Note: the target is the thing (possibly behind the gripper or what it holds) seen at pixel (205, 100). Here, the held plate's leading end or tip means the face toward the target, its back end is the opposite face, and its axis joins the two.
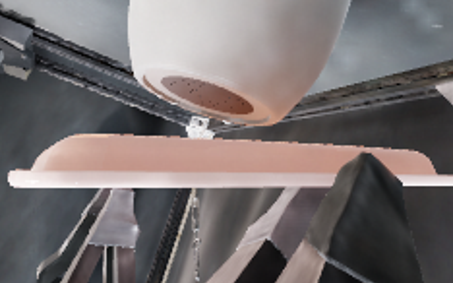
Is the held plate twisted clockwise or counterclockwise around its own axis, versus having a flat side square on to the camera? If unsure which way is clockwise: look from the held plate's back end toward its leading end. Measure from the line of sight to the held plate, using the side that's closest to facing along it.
clockwise
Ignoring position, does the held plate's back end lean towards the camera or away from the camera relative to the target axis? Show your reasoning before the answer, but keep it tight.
If it were straight, the held plate would be seen about 84° from end-on
It's seen about 88° from end-on
Its back end leans 88 - 84 = 4° away from the camera, so its leading end points towards the camera
Answer: away
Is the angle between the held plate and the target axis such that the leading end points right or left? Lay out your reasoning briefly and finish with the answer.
Leading end at (190, 153)
10 mm back along its center line: (188, 175)
If it were straight, that would be at (183, 174)
The difference has a component of 5.6 px right
At about 2.06 px/mm, that's 5.6 / 2.06 = 2.7 mm
Its back end leans asin(2.7 / 10) = 16° that way, so its leading end points left
Answer: left
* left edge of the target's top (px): (132, 76)
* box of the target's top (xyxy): [133, 66, 278, 127]
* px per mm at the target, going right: 2.0
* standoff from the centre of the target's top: 24.4 mm
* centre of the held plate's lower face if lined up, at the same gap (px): (189, 149)
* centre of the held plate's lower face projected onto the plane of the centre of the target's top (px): (205, 106)
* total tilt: 16°
